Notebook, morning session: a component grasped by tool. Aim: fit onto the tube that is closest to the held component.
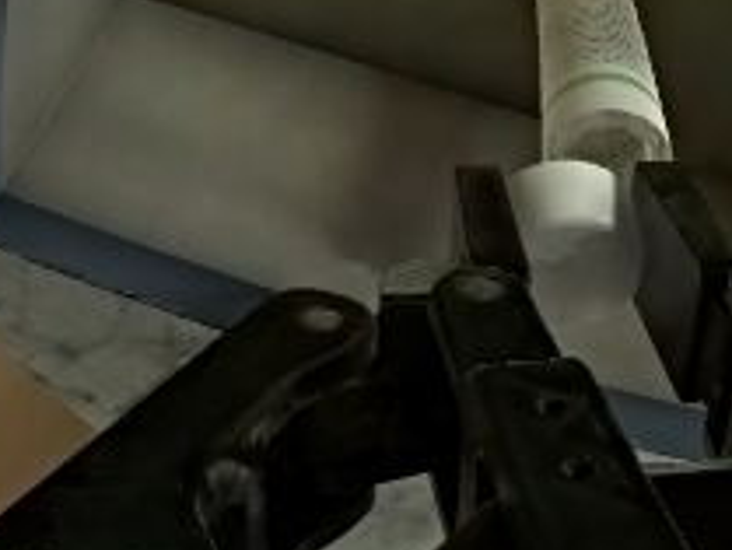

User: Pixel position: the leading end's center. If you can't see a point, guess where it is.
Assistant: (559, 217)
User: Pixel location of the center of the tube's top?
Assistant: (608, 166)
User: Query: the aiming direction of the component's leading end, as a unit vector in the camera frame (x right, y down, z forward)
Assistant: [-0.01, -0.56, 0.83]
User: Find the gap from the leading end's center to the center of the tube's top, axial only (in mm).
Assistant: 21.7 mm
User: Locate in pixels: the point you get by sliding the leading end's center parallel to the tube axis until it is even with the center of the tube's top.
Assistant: (554, 153)
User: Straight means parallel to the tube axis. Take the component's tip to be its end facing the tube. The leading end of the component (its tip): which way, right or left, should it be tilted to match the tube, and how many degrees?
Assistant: Right, 4°
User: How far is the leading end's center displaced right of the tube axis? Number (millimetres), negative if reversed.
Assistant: -9.2
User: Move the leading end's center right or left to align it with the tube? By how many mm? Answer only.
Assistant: right, 9.2 mm
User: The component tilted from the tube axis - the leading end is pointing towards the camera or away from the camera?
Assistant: towards
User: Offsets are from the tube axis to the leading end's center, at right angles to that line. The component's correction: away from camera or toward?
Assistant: Away from the camera.
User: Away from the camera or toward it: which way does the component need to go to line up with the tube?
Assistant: away
